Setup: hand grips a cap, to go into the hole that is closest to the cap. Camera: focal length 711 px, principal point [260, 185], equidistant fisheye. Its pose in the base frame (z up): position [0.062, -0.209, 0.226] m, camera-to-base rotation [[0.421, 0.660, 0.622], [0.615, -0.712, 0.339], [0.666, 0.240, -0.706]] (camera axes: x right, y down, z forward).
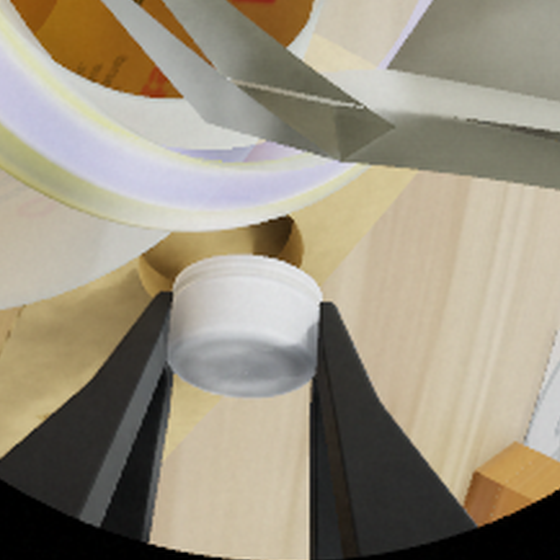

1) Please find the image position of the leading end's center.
[247, 298]
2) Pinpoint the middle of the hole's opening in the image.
[222, 261]
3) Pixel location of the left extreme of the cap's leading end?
[174, 297]
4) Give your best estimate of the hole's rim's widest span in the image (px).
167
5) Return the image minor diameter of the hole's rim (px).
119
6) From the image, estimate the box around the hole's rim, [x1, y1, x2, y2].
[138, 196, 303, 317]
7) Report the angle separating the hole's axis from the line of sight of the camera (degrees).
45
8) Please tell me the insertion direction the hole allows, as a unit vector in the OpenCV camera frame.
[-0.19, -0.61, 0.77]
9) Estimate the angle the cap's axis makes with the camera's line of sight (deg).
58
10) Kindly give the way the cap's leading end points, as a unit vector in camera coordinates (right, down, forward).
[0.06, -0.75, 0.66]
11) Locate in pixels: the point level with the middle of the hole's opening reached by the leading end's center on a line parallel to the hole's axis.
[241, 273]
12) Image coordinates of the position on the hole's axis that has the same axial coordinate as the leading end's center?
[227, 286]
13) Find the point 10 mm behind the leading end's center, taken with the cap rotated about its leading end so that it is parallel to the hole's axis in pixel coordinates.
[256, 336]
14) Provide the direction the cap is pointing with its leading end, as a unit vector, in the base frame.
[-0.06, 0.79, -0.61]
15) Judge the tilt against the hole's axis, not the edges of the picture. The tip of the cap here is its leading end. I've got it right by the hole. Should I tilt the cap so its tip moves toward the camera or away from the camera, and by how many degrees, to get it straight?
Tip away from the camera, 9°
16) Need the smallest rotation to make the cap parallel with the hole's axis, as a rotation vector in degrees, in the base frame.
[-17, -3, -2]
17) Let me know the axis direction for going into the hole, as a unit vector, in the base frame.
[0.00, 0.58, -0.81]
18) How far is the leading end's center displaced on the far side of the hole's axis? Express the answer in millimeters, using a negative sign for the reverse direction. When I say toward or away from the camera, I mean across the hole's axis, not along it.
5
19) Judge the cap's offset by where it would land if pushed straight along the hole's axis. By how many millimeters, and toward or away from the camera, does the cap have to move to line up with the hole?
5 mm toward the camera.
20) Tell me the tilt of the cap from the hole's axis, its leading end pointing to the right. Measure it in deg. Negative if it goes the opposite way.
15
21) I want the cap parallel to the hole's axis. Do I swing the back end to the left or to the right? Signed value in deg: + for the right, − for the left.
15
